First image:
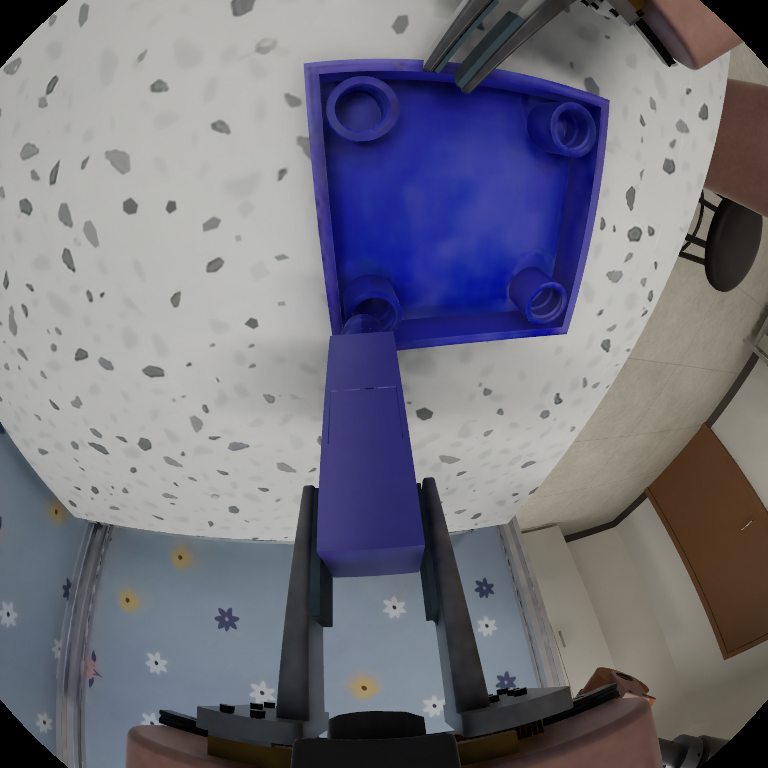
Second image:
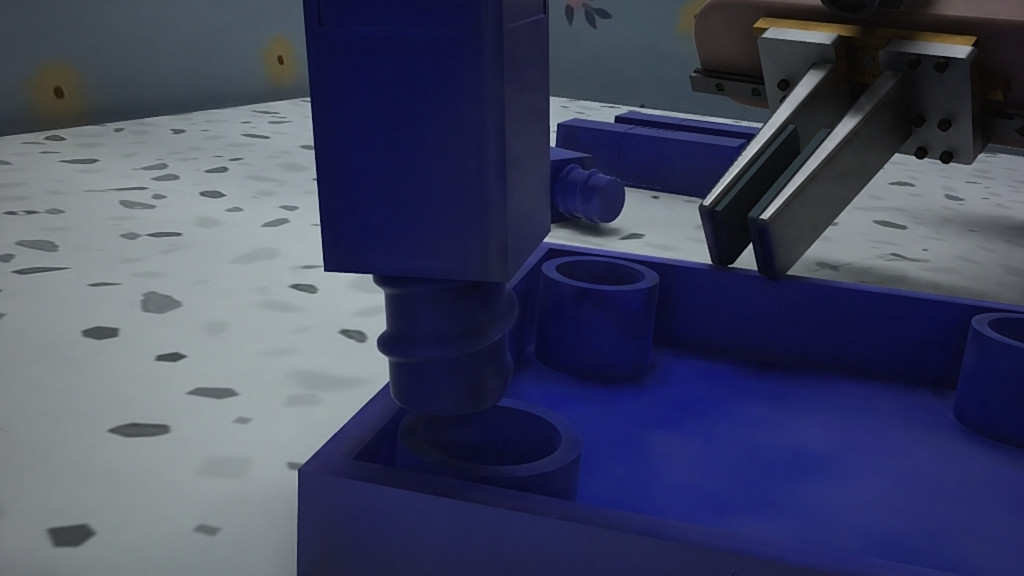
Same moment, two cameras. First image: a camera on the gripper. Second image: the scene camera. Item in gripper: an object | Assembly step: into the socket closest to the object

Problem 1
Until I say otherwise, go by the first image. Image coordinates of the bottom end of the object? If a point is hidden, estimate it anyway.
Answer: [362, 329]

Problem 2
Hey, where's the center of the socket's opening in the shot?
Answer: [374, 317]

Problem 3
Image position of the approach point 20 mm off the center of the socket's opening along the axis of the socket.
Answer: [378, 336]

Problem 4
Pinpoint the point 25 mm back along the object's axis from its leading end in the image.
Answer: [363, 357]

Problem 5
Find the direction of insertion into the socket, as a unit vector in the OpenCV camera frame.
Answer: [-0.15, -0.64, 0.75]

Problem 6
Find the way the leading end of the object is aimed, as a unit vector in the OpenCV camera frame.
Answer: [-0.07, -0.68, 0.73]

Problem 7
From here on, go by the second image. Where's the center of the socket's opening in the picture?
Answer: [491, 433]

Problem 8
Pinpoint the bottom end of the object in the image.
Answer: [450, 391]

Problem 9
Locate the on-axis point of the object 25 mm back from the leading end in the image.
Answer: [444, 253]

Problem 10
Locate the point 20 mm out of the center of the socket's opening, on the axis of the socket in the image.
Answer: [498, 326]

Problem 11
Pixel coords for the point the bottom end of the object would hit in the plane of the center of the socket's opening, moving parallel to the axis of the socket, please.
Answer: [447, 431]

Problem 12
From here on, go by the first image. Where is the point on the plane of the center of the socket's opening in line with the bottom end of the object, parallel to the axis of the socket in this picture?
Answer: [361, 322]

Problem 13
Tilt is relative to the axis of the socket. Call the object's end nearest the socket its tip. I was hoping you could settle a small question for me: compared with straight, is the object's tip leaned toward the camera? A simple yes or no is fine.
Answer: Yes

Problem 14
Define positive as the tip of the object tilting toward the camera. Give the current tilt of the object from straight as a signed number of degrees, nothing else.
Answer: 2

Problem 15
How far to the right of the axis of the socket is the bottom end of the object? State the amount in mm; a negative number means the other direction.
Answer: -7.5

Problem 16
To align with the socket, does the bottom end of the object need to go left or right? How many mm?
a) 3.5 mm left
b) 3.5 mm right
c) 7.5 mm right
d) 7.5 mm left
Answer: c

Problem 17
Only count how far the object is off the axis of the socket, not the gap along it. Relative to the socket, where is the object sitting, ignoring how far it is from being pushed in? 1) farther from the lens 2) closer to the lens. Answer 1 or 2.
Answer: 1

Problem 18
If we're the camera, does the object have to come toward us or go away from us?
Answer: toward us
